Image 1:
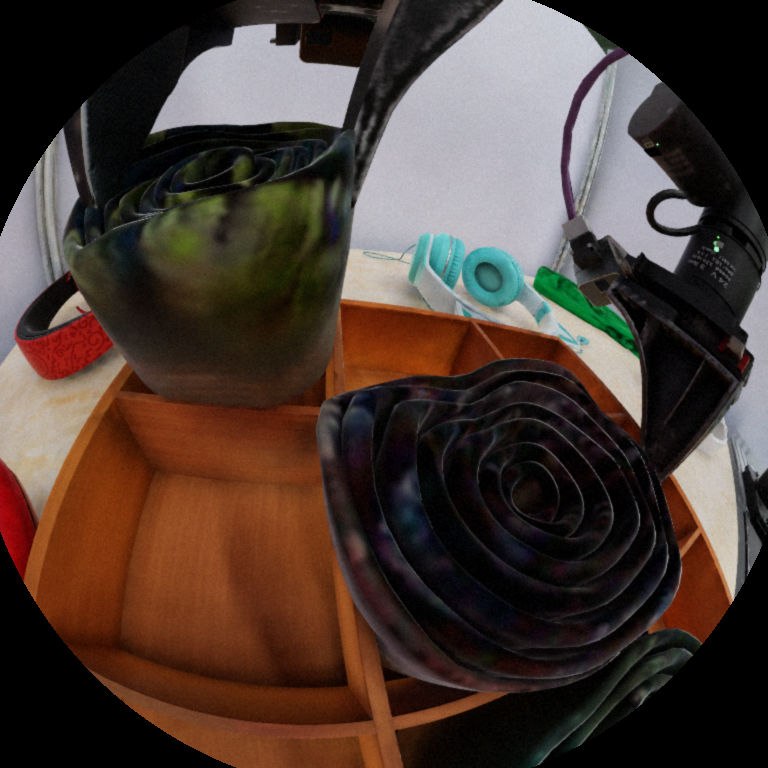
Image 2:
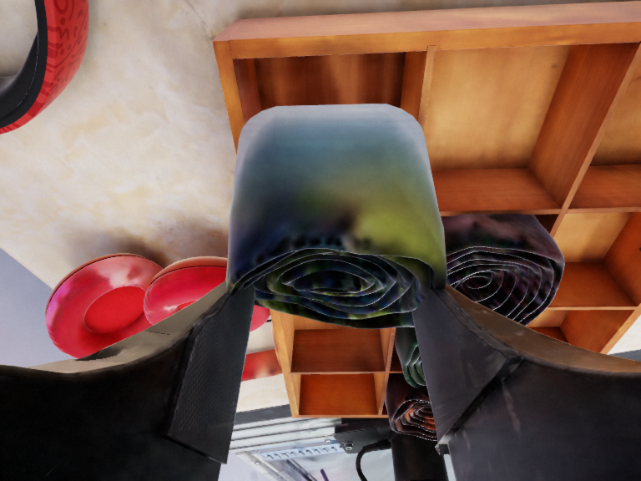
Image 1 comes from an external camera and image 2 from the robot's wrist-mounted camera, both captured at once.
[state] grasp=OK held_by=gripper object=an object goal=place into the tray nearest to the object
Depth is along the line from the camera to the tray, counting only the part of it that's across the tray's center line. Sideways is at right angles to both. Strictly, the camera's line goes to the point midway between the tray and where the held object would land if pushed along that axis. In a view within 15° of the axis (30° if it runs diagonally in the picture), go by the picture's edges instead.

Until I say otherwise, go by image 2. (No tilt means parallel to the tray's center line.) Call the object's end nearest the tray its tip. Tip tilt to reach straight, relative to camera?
21° away from the camera.
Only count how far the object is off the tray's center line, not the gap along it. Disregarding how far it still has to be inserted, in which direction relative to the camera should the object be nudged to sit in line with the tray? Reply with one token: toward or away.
toward
